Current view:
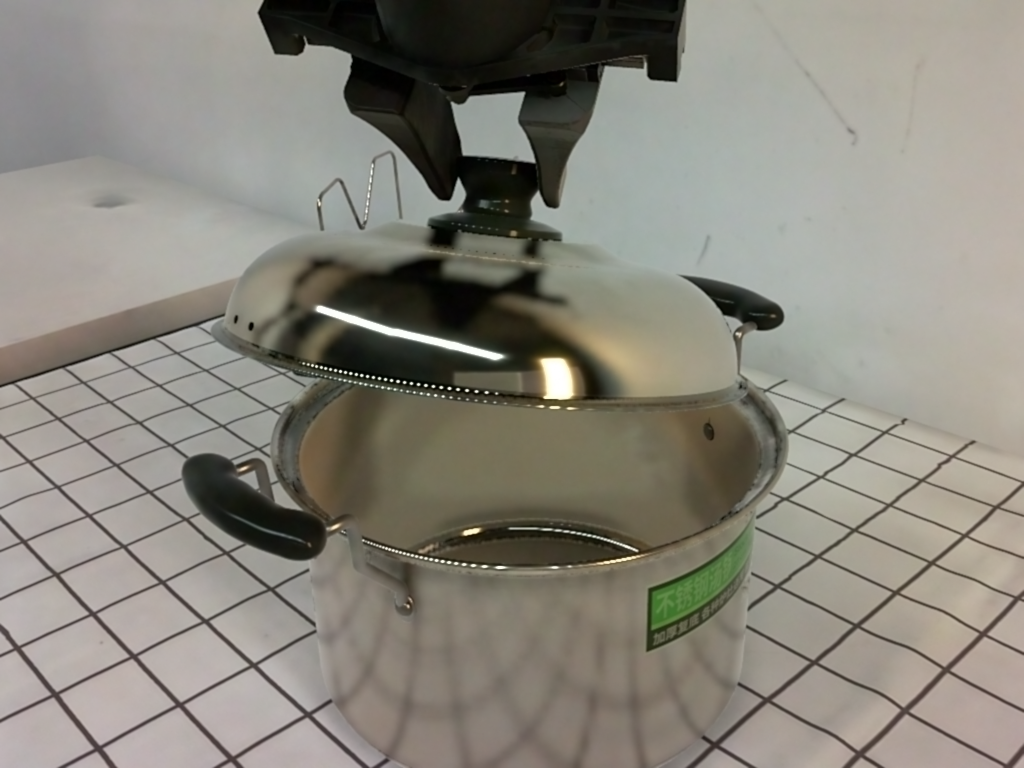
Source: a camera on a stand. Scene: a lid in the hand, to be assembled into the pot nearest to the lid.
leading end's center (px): (482, 352)
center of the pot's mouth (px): (528, 419)
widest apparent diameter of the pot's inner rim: 503 px
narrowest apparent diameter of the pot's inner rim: 237 px
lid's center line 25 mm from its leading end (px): (488, 292)
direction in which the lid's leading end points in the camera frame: [-0.11, 0.98, 0.18]
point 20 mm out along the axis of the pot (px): (527, 378)
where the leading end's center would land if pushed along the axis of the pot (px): (485, 442)
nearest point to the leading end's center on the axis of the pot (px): (527, 332)
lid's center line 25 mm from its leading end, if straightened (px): (480, 295)
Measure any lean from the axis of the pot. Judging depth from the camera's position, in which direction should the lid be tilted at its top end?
Toward the camera's position
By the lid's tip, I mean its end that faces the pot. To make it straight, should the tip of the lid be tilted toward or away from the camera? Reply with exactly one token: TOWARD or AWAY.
AWAY
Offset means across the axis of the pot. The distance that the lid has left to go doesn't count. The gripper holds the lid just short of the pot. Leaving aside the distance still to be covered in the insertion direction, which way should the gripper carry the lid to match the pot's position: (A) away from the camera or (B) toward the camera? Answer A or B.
A
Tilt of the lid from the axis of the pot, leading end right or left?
left
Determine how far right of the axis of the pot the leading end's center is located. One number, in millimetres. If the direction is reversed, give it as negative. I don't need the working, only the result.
-19.0
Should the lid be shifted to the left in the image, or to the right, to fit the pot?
It should be shifted to the right.
